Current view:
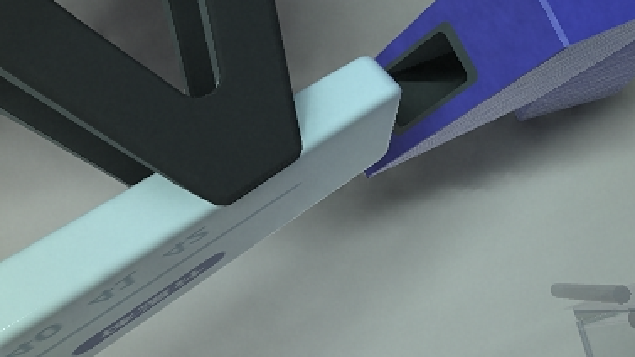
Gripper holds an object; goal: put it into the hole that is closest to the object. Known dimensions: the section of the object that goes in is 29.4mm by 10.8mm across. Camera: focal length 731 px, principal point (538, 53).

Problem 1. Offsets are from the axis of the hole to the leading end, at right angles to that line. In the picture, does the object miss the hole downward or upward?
It misses downward in the picture.

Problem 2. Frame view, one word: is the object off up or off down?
down

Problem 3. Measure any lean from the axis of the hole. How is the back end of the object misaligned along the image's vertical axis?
Tilted down

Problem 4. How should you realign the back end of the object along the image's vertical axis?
Tilt it up

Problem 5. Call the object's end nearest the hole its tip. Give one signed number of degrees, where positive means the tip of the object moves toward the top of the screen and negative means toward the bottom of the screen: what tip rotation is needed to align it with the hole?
-10

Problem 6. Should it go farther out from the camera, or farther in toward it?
Farther out from the camera, 1.4 mm.

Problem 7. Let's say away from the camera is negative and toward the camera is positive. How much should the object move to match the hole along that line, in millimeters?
-1.4 mm

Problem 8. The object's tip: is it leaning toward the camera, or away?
toward

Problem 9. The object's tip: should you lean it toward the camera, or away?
away

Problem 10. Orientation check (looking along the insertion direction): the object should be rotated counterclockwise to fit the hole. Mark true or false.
False

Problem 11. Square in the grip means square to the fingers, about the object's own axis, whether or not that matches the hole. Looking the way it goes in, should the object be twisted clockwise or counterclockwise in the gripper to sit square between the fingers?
It should be twisted clockwise in the gripper.

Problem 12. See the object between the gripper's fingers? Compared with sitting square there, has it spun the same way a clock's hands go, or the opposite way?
It has spun the opposite way to a clock's hands, by 19°.
